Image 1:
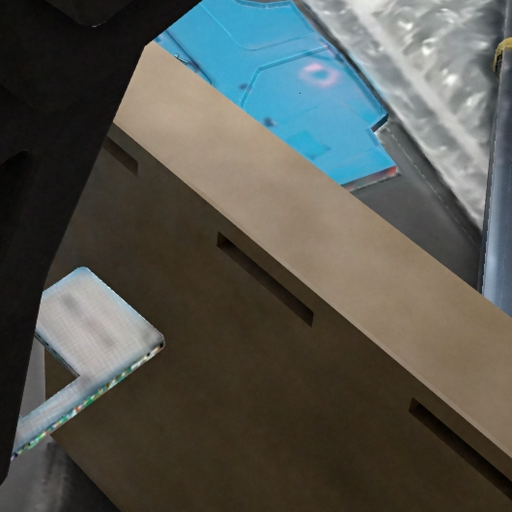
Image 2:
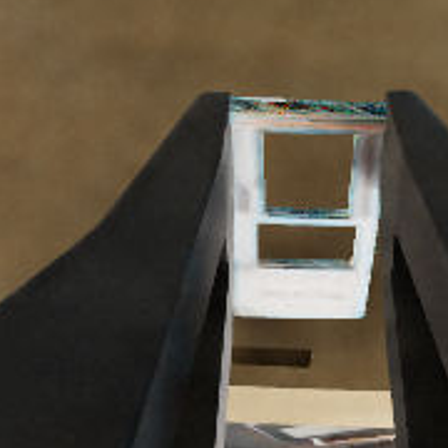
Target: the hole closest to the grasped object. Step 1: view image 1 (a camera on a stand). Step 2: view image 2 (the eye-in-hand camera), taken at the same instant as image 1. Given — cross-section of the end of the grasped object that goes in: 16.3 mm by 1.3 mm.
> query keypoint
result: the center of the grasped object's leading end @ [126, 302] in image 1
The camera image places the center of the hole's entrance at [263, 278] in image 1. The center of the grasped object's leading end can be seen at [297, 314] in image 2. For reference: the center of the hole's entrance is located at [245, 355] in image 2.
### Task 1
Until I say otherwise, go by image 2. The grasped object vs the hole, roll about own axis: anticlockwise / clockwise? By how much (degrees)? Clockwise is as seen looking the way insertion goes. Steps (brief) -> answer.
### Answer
Across its leading end, its midline runs from [232, 312] to [362, 316]
Matched to the hole, that would run from [232, 311] to [362, 317]
So it's rolled about 1° anticlockwise
Final answer: anticlockwise, 1 degree

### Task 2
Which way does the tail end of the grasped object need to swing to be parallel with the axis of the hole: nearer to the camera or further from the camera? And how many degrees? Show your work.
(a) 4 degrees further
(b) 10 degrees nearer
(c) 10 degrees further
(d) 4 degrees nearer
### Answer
Leading end at [297, 314]
30 mm back along its center line: [311, 156]
If it were straight, that would be at [310, 196]
The difference has a component of 42.1 px further from the camera
At about 8.4 px/mm, that's 42.1 / 8.4 = 5.0 mm
Its tail end leans asin(5.0 / 30) = 10° that way, so its leading end points nearer to the camera
Final answer: b

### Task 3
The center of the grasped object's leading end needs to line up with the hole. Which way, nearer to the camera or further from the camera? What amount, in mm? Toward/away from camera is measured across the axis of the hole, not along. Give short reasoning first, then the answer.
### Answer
Image 2: leading end at [297, 314], hole at [245, 355]
Image 1: leading end at [126, 302], hole at [263, 278]
Let g be the gap along the axis, d the offset away from image 2's camera, and s the offset to the right in image 2
s ≈ 6.3 mm
In image 2 it looks 5.2 mm out along the axis: 0.37 g + 0.93 d - 0.05 s = 5.2
In image 1 it looks 15.7 mm out along the axis: 0.86 g + 0.43 d + 0.29 s = 15.7
Solving: g = 16.4 mm, d = -0.6 mm
Final answer: further, 0.6 mm

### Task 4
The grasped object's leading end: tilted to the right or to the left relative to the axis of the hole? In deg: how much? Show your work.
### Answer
Leading end at [297, 314]
30 mm back along its center line: [311, 156]
If it were straight, that would be at [310, 196]
The difference has a component of 0.0 px to the right
At about 9.86 px/mm, that's 0.0 / 9.86 = 0.0 mm
Its tail end leans asin(0.0 / 30) = 0° that way
Final answer: 0 degrees
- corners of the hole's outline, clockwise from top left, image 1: [218, 230], [314, 312], [311, 327], [216, 245]
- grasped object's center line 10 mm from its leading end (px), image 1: [59, 348]
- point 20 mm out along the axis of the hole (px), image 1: [135, 350]
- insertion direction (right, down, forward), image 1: [0.78, -0.42, 0.46]
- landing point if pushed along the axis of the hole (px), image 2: [292, 362]
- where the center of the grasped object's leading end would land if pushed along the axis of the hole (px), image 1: [231, 245]

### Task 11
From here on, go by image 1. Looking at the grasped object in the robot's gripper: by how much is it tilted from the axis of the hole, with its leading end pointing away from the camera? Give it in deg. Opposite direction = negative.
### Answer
-8
